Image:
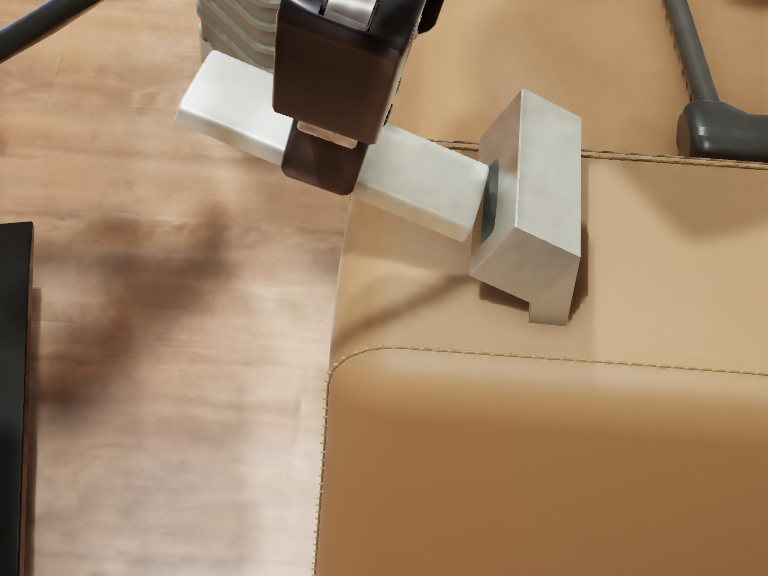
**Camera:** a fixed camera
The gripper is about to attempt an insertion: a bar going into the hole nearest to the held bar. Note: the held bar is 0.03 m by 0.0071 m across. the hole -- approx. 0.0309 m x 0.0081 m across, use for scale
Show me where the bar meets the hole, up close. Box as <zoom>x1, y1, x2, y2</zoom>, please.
<zoom>150, 0, 580, 430</zoom>
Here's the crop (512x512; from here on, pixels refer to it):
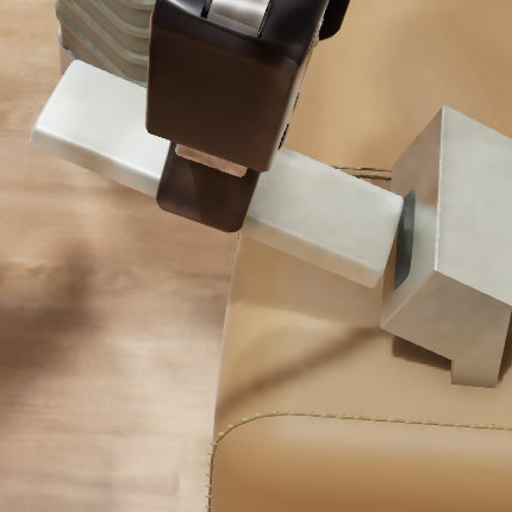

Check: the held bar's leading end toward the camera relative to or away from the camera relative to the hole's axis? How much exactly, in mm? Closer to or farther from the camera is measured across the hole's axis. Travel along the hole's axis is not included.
toward, 0.8 mm

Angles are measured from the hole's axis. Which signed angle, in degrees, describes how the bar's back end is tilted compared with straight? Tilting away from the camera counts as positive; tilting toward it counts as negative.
+14.4°

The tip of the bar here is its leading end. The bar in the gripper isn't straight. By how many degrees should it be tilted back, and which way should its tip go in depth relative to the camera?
14.4°, tip away from the camera

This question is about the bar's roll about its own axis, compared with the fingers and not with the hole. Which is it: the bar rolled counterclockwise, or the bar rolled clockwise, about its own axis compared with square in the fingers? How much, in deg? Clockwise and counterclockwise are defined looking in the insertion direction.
counterclockwise, 4.3°

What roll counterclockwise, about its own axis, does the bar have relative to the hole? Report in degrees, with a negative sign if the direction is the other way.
2.5

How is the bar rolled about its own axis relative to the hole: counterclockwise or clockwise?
counterclockwise

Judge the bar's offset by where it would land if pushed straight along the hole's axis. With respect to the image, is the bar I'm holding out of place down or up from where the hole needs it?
down

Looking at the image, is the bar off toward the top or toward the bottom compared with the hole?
It's off toward the bottom of the image.
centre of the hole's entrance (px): (405, 237)
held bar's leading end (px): (391, 240)
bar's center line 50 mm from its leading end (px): (202, 160)
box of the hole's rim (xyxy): [393, 189, 415, 289]
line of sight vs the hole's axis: 69.5°
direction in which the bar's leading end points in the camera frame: [0.92, 0.38, 0.06]
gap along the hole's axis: 3.0 mm
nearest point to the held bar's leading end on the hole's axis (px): (394, 232)
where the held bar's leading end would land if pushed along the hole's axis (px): (402, 245)
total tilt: 14.5°
